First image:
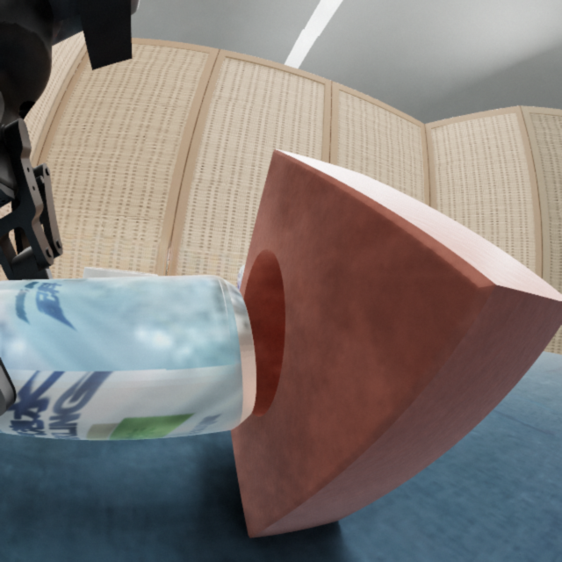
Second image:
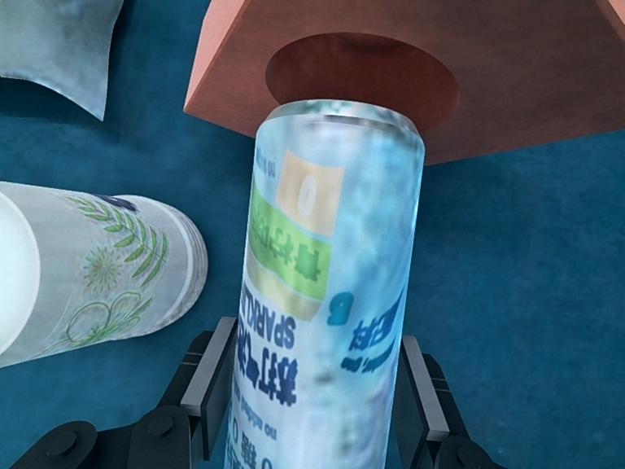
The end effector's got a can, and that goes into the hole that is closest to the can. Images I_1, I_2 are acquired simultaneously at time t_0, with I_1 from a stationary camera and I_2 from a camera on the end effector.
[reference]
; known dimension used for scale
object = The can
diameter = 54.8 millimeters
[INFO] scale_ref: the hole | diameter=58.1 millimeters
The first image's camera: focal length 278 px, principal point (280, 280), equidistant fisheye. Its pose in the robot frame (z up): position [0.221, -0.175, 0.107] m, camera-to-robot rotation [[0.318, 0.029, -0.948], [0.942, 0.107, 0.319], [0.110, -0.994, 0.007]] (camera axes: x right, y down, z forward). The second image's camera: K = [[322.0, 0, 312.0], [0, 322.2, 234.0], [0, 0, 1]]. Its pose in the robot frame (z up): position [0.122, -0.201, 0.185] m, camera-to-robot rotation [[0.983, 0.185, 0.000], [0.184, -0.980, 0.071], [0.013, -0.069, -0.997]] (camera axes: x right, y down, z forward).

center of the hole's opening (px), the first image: (256, 332)
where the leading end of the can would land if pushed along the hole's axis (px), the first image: (251, 351)
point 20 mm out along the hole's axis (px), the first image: (198, 328)
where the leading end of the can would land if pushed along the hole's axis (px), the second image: (344, 109)
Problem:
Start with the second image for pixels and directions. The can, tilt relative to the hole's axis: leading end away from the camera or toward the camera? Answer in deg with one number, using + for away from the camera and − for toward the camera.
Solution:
-8
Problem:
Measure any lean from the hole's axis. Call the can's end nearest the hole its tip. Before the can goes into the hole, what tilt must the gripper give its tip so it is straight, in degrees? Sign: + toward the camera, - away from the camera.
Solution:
-8°
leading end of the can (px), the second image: (341, 125)
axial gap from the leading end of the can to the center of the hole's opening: 5.7 mm
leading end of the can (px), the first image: (236, 351)
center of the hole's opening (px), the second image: (357, 99)
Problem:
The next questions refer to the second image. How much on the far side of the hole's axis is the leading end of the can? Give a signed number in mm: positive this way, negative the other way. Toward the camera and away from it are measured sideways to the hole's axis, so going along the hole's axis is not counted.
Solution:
+7.9
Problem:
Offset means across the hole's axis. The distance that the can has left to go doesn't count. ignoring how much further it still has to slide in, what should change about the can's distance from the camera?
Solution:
make it closer
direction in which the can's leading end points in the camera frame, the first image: [0.92, -0.02, 0.39]
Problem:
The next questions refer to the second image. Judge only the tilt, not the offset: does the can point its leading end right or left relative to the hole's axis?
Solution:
left
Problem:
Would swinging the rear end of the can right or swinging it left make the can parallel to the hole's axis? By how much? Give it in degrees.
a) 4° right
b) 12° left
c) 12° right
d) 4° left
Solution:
d
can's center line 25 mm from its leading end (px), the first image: (166, 356)
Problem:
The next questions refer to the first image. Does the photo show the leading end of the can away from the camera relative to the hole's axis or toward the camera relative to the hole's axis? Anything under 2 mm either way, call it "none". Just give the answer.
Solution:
away
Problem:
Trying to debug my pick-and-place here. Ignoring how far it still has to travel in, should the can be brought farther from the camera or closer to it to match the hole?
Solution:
Closer
